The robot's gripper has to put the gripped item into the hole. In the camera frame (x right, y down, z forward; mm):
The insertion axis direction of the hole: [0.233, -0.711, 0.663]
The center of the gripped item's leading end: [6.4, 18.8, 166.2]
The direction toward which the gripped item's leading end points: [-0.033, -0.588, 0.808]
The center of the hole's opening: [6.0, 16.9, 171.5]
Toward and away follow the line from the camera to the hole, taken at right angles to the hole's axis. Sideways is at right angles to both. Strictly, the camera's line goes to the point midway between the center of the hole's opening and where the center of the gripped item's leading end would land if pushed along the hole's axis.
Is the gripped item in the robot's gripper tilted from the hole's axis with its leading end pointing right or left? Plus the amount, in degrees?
left, 14°
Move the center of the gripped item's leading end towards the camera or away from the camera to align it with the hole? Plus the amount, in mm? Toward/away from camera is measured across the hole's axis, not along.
away, 3 mm
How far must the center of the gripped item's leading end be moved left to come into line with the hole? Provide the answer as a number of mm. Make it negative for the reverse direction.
1
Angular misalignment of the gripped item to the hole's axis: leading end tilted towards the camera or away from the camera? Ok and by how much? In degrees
away, 13°
